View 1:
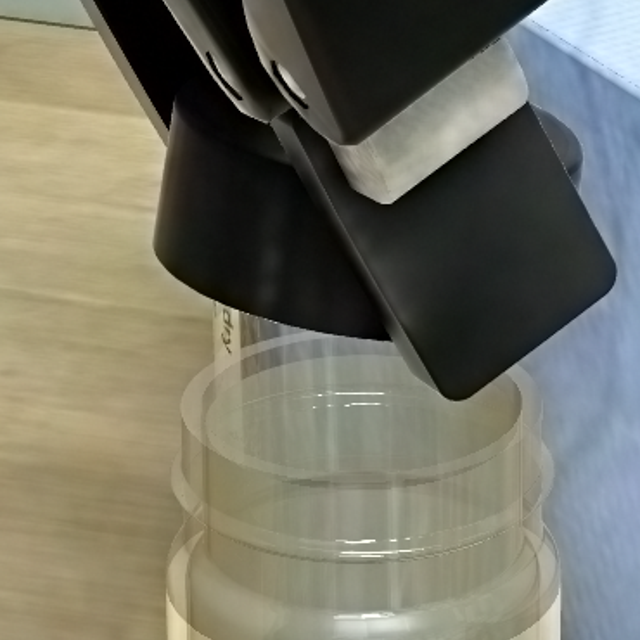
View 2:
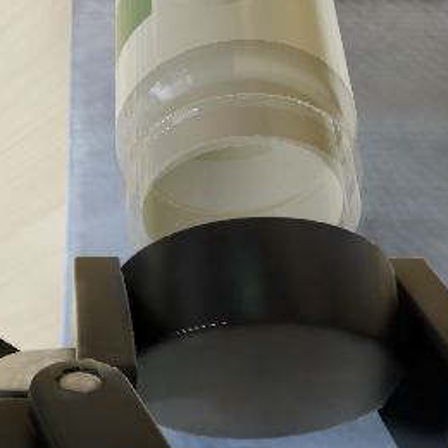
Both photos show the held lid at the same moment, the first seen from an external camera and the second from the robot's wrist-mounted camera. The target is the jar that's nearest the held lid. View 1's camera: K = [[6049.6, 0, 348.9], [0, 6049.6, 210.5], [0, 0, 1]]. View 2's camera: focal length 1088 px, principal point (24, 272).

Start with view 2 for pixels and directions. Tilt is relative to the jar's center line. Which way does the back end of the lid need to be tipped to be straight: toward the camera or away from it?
The back end needs to be tipped toward the camera.
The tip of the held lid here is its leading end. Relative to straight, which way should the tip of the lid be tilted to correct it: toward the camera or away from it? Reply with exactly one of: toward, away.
away
